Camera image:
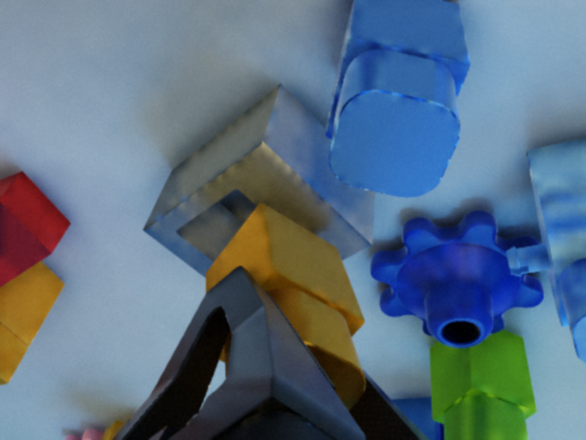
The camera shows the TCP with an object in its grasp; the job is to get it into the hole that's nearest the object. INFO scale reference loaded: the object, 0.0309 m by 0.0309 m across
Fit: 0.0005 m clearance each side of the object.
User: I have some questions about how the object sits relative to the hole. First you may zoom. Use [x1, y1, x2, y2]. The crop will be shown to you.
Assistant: [60, 10, 420, 370]
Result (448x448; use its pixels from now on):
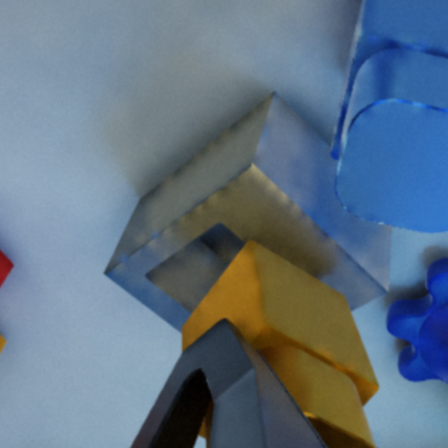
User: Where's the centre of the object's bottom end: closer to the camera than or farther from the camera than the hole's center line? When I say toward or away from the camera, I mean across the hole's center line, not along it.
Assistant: closer
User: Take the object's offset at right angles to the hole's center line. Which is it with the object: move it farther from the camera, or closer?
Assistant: Move it farther from the camera, 7 mm.
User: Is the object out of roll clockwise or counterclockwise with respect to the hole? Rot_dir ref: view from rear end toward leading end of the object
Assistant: counterclockwise
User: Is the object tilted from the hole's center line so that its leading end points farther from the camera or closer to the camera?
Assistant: farther
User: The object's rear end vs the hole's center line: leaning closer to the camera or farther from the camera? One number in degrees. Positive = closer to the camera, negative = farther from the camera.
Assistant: 16.7
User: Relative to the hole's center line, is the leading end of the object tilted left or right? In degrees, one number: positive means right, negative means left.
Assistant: -12.0
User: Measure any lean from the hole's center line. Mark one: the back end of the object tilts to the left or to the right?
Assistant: right
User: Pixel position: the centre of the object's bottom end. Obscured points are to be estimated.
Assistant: [263, 312]
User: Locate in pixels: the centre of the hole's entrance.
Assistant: [222, 285]
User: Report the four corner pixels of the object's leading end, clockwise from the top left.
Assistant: [249, 237], [347, 296], [276, 379], [179, 329]
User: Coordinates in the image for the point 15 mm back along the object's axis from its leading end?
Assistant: [270, 346]
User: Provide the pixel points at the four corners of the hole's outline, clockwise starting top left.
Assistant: [143, 275], [219, 221], [304, 295], [225, 340]
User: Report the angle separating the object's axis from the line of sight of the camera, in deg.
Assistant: 33.1
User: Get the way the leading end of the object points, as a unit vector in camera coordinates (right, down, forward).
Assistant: [-0.13, -0.48, 0.87]
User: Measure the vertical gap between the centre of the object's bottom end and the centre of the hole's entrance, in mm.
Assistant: 13
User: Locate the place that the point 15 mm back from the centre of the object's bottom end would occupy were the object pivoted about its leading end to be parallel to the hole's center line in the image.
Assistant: [253, 357]
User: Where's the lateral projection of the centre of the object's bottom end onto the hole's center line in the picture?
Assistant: [212, 318]
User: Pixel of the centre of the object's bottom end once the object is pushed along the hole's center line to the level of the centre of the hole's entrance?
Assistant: [271, 279]
